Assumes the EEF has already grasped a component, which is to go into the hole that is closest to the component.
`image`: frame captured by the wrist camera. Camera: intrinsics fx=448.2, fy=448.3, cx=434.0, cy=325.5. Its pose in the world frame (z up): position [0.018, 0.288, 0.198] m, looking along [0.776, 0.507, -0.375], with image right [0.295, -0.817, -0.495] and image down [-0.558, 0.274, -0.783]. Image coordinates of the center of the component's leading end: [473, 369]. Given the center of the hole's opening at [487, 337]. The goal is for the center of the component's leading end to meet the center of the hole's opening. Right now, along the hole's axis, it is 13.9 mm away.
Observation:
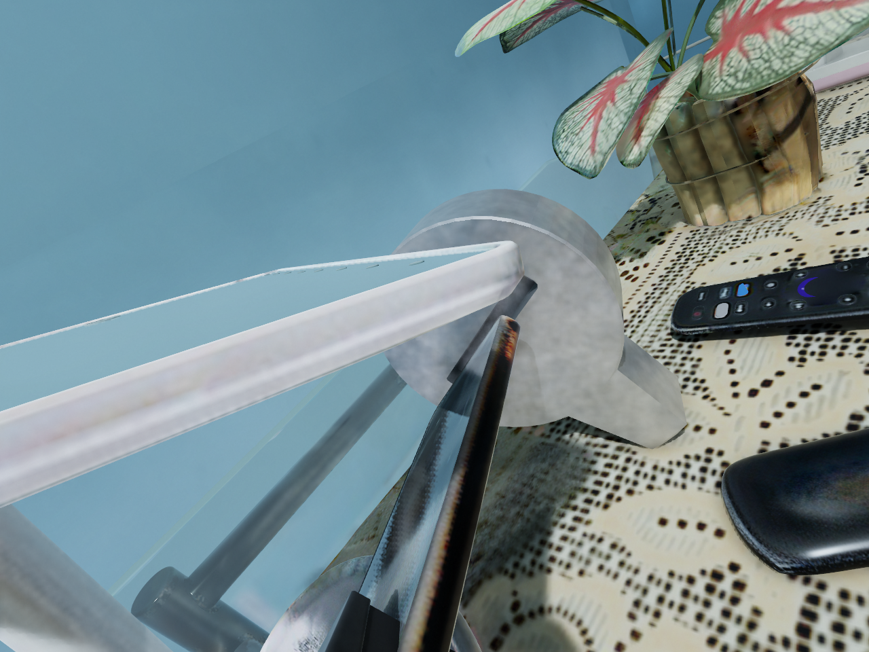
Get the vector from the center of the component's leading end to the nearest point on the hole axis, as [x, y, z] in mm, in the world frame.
[0.0, -8.5, 7.3]
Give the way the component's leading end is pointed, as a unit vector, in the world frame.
[1.00, 0.06, -0.05]
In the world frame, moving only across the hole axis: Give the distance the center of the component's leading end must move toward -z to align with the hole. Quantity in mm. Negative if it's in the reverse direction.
-7.3
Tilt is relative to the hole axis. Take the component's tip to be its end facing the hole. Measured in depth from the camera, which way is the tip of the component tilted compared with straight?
Away from the camera
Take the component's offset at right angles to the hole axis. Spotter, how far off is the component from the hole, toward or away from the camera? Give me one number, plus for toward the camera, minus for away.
-11.1 mm
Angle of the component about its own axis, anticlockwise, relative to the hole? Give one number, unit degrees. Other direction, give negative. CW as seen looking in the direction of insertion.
0
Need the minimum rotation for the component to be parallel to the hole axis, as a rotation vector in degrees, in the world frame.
[0, -3, -3]
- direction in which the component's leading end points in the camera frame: [0.27, -0.50, 0.82]
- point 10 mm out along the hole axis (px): [483, 349]
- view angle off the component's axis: 38°
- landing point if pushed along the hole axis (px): [479, 352]
